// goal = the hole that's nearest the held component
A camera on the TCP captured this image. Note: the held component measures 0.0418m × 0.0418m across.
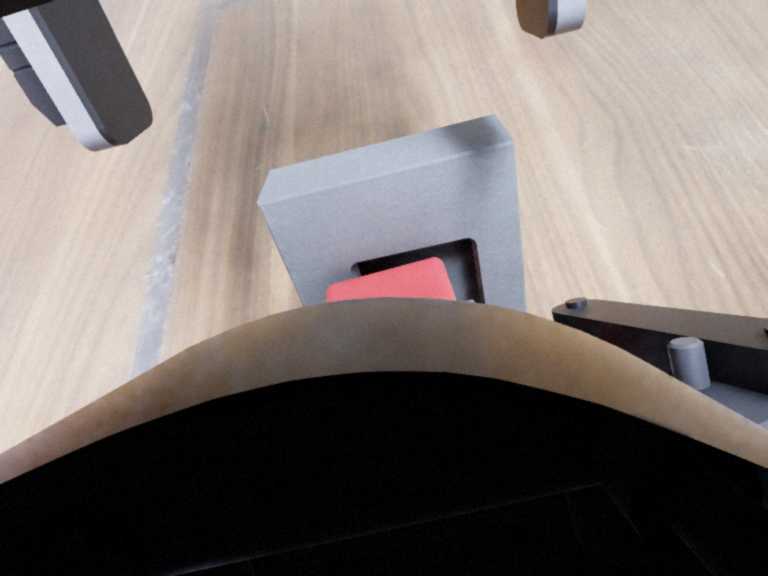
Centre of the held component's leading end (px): (396, 312)
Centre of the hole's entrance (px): (422, 300)
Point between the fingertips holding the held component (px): (403, 348)
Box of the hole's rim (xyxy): [348, 236, 489, 353]
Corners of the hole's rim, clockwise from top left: (348, 264), (475, 236), (489, 331), (379, 353)
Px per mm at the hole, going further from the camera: 2.1
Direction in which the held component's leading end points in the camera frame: [-0.08, -0.57, 0.81]
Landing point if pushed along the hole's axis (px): (395, 307)
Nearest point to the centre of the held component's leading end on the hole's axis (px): (423, 304)
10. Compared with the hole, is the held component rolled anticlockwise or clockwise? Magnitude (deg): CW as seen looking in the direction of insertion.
Anticlockwise, 1 degree
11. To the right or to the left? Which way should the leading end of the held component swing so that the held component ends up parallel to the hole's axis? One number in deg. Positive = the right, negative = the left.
3
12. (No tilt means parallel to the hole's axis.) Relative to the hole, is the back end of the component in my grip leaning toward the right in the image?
Yes
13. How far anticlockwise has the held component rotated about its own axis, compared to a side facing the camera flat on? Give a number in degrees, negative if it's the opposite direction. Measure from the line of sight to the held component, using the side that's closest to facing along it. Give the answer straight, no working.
7
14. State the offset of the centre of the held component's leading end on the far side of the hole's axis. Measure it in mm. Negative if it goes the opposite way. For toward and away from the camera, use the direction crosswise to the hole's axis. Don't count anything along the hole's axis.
2.1
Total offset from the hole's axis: 10.6 mm
